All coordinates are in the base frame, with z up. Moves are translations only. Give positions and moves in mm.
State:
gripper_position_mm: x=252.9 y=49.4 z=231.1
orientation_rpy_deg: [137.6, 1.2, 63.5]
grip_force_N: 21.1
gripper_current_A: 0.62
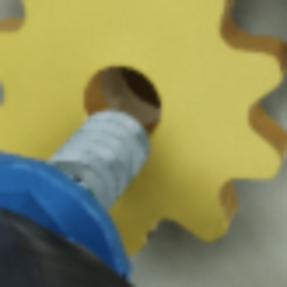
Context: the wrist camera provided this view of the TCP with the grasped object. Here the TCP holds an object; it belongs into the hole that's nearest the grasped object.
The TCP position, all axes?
x=252.9 y=49.4 z=231.1

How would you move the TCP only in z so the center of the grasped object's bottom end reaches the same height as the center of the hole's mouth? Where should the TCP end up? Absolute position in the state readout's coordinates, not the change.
x=252.9 y=49.4 z=228.4

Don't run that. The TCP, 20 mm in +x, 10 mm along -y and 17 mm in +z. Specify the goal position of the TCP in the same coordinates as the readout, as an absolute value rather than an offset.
x=272.9 y=39.4 z=248.1

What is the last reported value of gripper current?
0.62 A
